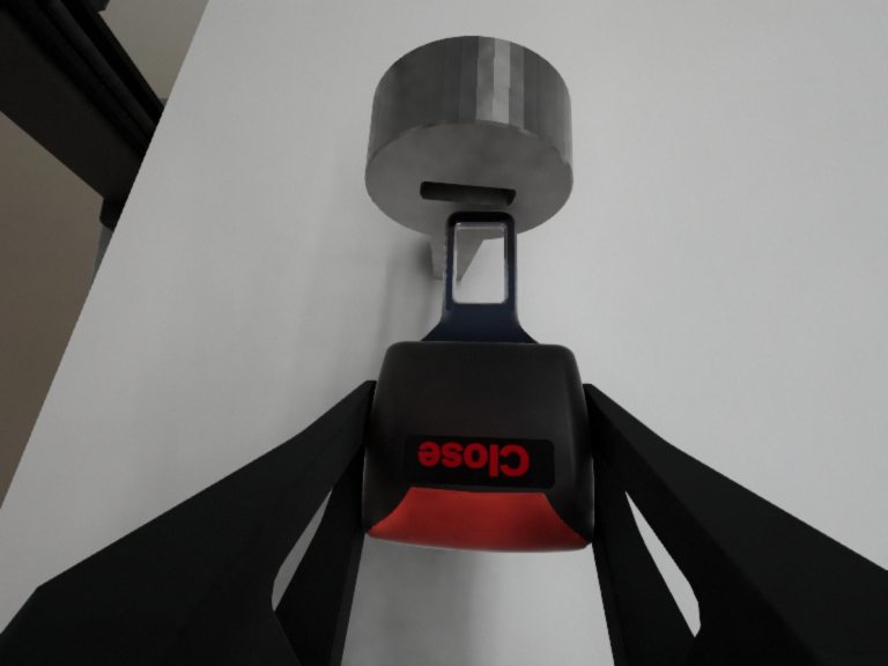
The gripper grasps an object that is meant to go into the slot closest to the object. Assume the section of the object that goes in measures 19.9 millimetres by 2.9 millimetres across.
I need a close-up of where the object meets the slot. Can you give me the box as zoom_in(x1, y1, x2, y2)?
zoom_in(300, 70, 720, 490)
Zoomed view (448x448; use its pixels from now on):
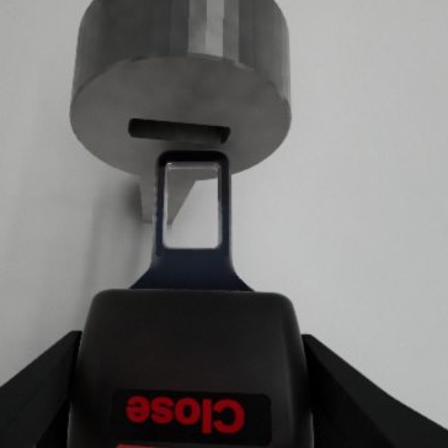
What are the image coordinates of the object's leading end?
x=193, y=151
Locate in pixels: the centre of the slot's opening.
x=178, y=132
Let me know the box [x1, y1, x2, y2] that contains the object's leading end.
[160, 148, 227, 154]
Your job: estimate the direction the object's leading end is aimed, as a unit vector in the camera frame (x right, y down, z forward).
[0.04, -0.95, 0.31]
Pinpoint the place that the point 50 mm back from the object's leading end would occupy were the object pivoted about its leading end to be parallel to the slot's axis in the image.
x=187, y=337
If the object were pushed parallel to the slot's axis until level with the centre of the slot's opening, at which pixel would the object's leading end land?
x=193, y=148
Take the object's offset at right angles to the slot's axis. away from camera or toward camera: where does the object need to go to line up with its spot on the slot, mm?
toward camera, 7.5 mm
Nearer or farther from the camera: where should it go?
nearer
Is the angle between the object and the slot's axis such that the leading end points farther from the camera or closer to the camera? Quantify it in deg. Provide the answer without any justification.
farther, 3 deg
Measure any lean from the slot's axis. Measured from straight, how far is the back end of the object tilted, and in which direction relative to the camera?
3°, toward the camera
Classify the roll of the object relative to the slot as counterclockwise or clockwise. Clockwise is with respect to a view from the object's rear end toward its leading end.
counterclockwise
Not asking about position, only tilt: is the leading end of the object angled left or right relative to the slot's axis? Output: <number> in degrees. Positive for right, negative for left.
-1
